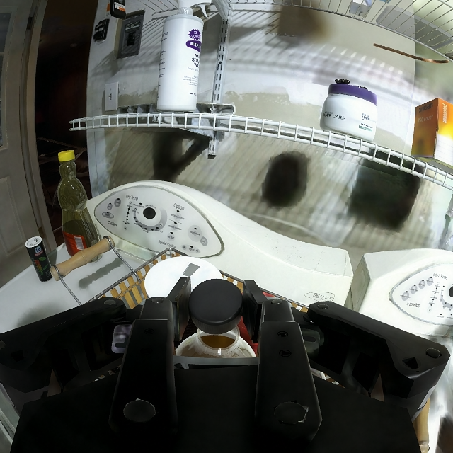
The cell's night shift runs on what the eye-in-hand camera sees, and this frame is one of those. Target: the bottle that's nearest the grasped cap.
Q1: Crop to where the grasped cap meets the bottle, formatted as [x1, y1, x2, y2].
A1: [160, 280, 260, 380]
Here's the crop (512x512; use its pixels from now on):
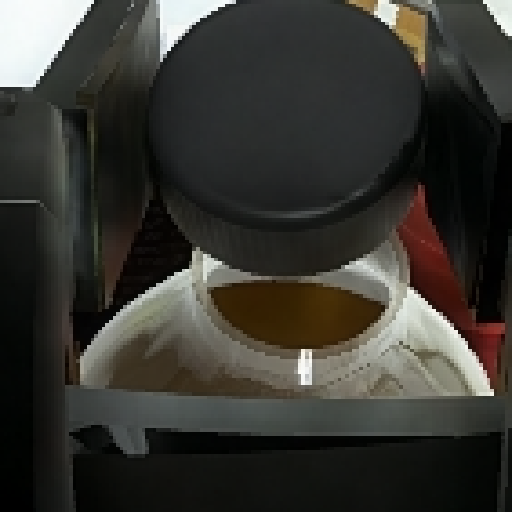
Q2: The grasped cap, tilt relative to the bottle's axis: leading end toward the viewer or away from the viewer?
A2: Away
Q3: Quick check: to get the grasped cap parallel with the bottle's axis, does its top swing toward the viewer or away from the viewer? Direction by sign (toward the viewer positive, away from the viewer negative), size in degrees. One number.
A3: -11.7
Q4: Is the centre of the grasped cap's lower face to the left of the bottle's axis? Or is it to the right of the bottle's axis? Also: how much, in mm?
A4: 3 mm left
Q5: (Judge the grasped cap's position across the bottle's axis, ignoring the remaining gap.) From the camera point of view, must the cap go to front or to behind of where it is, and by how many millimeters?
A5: To front, 4 mm
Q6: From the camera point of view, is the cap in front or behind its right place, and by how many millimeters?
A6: Behind, 4 mm
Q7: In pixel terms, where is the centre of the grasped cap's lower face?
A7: (290, 158)
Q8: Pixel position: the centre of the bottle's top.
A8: (300, 266)
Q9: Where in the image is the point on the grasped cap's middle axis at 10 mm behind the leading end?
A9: (289, 114)
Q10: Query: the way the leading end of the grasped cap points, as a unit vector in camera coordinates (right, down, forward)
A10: [-0.03, 0.77, 0.64]
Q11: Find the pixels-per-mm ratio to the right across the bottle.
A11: 8.5
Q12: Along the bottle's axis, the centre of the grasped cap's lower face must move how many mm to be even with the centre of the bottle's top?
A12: 15 mm
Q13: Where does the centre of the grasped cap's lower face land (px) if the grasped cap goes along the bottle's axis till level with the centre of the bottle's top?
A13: (281, 237)
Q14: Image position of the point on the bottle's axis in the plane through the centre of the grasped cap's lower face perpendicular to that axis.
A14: (311, 188)
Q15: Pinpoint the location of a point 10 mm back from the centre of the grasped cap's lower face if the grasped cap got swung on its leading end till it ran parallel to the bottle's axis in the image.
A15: (297, 99)
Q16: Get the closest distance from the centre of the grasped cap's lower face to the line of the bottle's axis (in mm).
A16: 5
